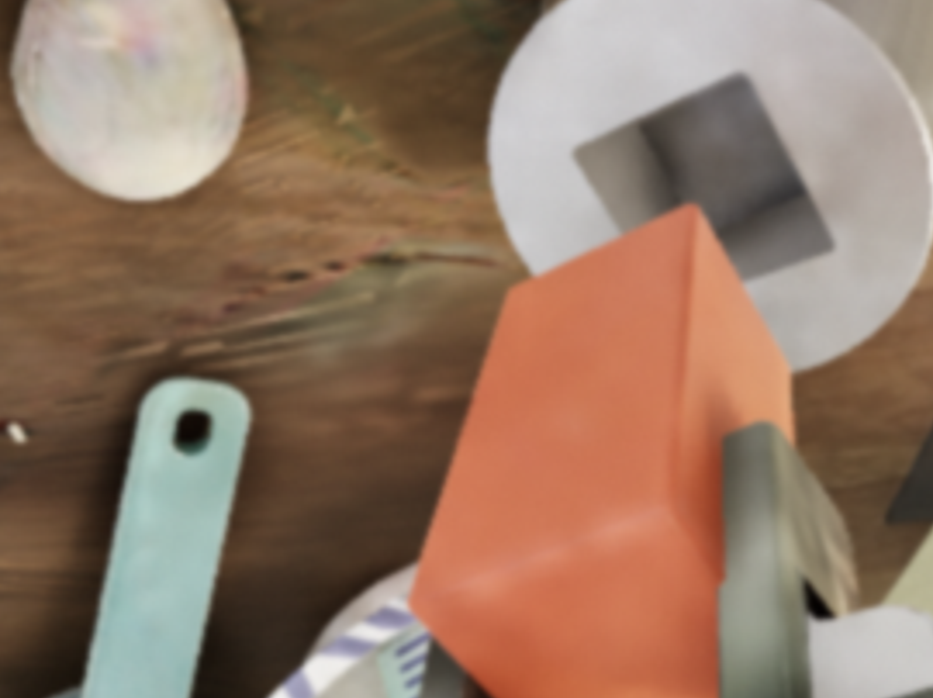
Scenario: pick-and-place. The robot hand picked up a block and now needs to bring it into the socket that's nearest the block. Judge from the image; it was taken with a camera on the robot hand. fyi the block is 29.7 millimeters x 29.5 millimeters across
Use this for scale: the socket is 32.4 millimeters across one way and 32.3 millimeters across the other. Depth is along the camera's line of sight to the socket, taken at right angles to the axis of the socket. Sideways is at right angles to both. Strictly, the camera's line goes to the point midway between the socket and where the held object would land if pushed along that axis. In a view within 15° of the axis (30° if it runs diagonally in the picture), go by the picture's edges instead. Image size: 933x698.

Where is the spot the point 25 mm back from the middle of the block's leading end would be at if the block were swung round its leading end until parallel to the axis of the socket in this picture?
(597, 445)
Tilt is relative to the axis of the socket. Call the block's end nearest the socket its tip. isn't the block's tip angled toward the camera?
no
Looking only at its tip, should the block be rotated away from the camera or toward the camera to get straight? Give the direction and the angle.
Toward the camera, 8°
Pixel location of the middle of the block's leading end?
(651, 328)
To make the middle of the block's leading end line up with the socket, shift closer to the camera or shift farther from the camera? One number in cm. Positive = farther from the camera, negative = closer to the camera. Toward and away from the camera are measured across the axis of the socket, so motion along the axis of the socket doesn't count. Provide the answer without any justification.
-0.22
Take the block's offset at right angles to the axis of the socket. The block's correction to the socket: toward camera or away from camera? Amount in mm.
Toward camera, 2.2 mm.
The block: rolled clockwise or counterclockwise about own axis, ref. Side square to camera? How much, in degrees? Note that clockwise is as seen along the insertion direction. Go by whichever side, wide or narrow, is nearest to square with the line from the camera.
35° counterclockwise
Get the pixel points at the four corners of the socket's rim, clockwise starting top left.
(567, 149), (744, 68), (838, 249), (668, 309)
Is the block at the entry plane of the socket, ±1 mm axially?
No
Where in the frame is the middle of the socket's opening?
(702, 199)
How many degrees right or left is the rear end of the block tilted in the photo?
9° right.
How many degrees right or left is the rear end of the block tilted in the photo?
9° right.
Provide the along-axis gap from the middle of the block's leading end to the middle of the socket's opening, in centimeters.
3.17
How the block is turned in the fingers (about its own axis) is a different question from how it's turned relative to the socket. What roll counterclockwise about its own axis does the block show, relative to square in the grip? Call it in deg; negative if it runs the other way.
0
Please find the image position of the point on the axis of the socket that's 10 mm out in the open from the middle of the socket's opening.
(687, 232)
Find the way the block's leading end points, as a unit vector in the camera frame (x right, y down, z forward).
[0.07, -0.62, 0.78]
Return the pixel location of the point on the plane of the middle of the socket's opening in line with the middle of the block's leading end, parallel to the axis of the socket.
(703, 213)
